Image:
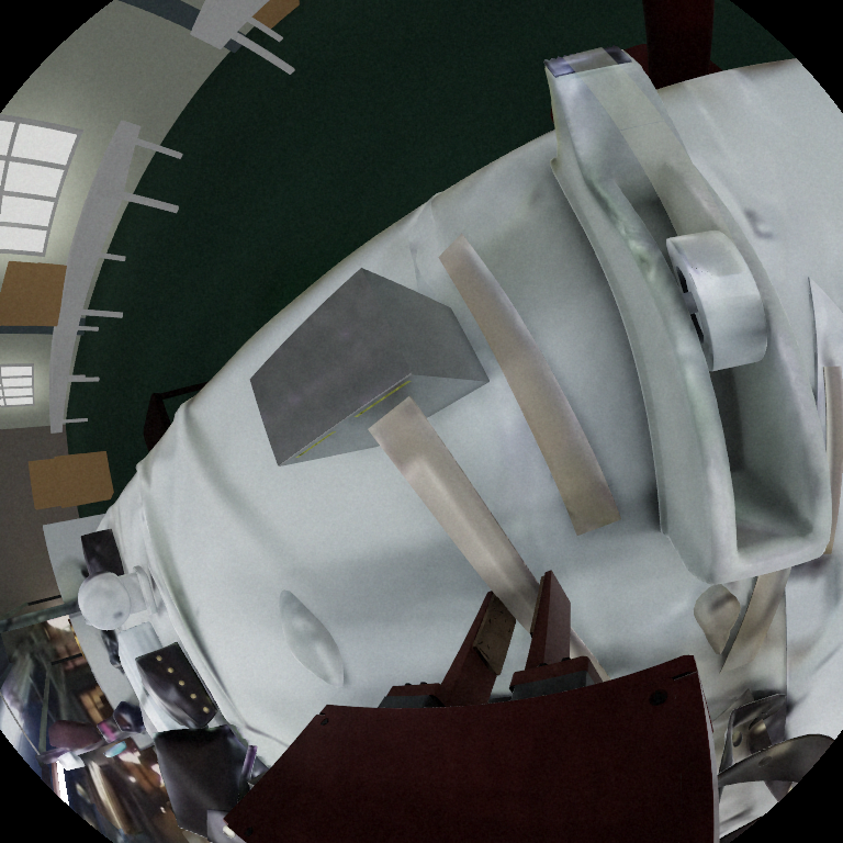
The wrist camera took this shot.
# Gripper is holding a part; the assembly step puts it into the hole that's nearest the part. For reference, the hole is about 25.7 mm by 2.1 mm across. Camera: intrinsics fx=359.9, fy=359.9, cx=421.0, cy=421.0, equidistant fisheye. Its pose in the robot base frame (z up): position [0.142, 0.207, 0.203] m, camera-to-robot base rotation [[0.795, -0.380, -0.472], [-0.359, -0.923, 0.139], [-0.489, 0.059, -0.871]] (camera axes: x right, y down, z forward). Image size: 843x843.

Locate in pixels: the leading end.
(387,411)

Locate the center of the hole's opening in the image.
(381,399)

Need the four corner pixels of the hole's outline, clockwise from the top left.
(358,414), (402,384), (405,384), (361,413)

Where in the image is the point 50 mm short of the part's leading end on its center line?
(457,506)

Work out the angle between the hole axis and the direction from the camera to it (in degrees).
74 degrees

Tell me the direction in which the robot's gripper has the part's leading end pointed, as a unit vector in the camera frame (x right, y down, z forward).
[-0.59, -0.80, -0.10]

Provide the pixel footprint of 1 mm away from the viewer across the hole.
0.7

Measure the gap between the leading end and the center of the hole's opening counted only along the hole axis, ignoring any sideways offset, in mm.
5.6 mm

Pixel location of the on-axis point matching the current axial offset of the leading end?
(386,412)

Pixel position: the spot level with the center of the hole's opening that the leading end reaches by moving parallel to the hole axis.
(381,399)

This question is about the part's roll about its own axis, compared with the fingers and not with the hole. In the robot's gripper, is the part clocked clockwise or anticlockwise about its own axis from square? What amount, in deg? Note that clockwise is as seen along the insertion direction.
0 degrees

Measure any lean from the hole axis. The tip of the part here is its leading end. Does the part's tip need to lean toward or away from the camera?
It needs to lean away from the camera.

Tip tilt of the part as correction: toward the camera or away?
As correction, the tip should be tilted 15° away from the camera.

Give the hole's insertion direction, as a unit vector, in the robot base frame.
[-0.07, 1.00, 0.00]

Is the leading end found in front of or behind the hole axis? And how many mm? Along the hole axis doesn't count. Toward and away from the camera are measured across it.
0.0 mm

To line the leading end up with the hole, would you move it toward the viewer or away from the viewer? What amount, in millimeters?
0.0 mm

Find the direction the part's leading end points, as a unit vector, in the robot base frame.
[-0.11, 0.94, 0.33]

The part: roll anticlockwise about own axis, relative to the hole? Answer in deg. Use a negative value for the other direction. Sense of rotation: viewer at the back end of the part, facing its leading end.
-2

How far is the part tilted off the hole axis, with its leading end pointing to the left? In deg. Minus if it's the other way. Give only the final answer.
13

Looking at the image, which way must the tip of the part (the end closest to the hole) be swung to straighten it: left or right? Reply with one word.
right

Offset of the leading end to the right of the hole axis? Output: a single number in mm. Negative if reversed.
0.3

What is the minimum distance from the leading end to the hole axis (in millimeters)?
0.3 mm
